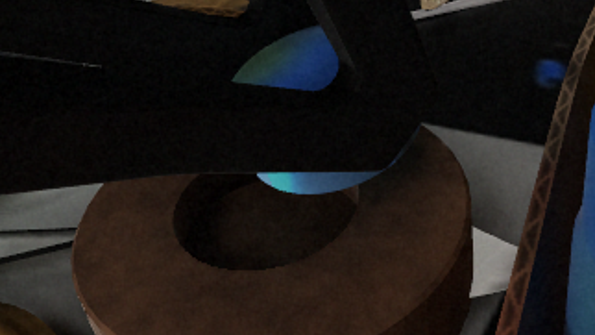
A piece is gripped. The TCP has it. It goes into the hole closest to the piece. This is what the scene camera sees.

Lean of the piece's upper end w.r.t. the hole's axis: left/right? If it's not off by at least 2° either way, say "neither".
left

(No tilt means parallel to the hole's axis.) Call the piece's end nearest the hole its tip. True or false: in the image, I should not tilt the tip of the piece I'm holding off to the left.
False

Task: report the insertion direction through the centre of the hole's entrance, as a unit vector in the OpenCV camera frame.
[0.19, 0.82, 0.54]

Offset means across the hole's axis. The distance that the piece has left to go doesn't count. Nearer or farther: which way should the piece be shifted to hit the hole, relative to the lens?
Nearer

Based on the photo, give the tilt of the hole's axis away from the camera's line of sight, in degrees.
51°

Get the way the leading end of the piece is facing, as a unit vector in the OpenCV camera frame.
[0.34, 0.76, 0.56]

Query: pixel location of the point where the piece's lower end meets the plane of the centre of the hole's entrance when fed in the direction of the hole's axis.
(337, 154)

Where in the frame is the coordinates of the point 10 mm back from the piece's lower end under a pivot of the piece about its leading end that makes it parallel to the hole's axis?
(324, 78)

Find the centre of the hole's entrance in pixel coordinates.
(264, 201)

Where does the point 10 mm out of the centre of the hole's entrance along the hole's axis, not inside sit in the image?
(252, 149)

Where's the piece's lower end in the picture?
(333, 131)

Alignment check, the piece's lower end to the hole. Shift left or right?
left

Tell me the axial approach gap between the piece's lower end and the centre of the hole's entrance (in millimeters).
4.6 mm

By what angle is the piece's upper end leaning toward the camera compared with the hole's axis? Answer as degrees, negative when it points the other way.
3

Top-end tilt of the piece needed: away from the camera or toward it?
The top end needs tilting 3° away from the camera.
